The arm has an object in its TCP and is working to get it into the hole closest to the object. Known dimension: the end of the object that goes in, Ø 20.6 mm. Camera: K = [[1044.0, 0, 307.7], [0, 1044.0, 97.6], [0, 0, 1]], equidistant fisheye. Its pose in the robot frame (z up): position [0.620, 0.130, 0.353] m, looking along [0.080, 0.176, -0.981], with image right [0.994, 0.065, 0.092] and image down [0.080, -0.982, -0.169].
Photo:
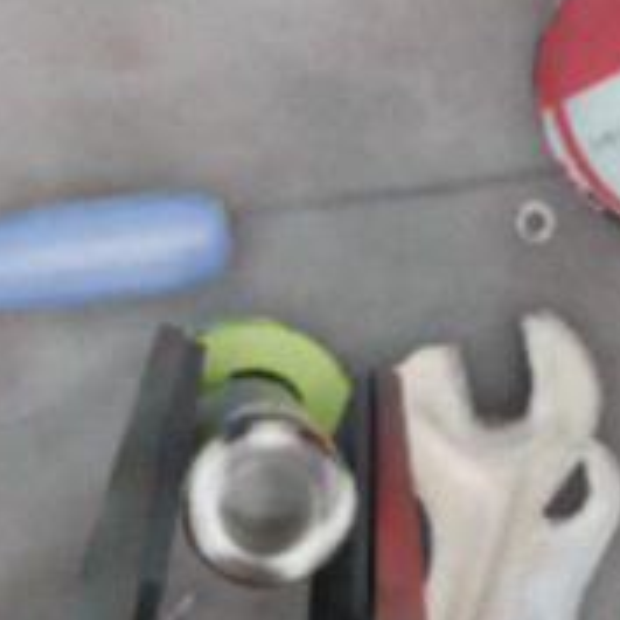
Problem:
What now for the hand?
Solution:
Swing the object's tail end 3° toward the top of the picture, pivoting on its leading end. Move the object 2 mm to the right and 1 mm toward the bottom of the picture. Then push it straight in.
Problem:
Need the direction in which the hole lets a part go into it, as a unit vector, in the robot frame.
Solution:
[0.00, 0.00, -1.00]
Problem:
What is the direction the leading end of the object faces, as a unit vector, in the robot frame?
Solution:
[-0.03, 0.04, -1.00]
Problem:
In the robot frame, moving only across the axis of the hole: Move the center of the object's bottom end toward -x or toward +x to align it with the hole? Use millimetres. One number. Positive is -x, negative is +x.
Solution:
-2
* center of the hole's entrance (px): (253, 426)
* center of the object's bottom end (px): (248, 437)
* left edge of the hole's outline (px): (194, 425)
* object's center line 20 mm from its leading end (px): (257, 464)
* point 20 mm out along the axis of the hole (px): (258, 443)
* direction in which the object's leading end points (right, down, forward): [-0.12, 0.12, 0.98]
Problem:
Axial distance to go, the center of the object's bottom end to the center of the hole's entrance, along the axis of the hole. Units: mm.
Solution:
Hard to tell from nearly end-on: roughly 17 to 38 mm. A side view would settle it.
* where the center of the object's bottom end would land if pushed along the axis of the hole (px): (244, 419)
